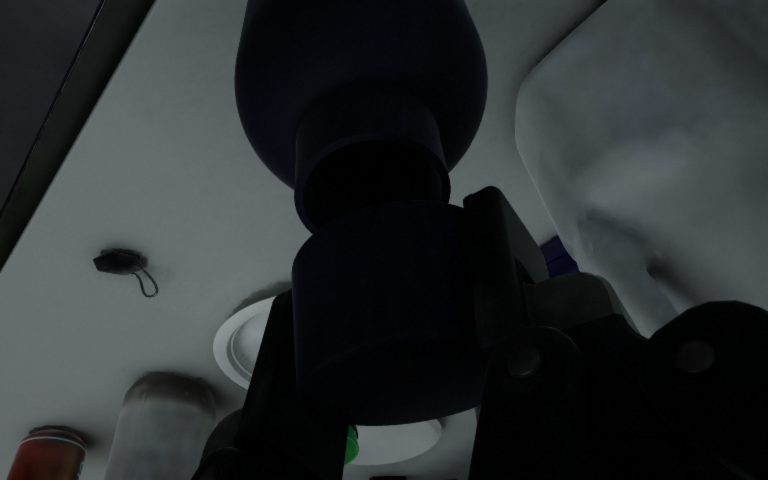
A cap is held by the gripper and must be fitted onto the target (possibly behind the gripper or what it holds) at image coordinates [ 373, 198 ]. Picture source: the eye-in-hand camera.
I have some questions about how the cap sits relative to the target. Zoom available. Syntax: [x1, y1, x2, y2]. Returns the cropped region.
[230, 30, 600, 400]
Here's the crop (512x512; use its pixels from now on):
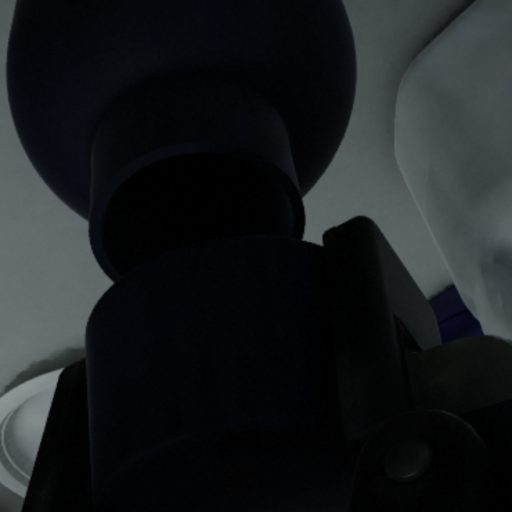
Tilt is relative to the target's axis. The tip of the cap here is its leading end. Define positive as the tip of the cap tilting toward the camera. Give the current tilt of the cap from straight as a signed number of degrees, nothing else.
9
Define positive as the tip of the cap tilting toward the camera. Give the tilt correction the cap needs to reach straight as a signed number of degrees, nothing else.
-9
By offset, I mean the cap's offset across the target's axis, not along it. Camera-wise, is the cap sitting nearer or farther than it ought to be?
nearer
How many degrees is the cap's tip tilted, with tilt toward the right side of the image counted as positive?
-2°
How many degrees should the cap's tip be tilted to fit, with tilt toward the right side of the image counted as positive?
2°
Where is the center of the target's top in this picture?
(198, 233)
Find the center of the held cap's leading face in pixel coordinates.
(228, 325)
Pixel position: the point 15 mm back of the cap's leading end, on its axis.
(244, 415)
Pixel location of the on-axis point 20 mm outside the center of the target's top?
(207, 320)
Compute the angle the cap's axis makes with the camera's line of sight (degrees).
57
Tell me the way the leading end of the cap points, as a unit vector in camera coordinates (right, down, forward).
[-0.13, -0.80, 0.58]
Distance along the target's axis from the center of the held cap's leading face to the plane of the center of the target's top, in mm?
21.9 mm
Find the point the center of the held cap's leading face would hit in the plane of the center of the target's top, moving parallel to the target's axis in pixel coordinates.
(216, 228)
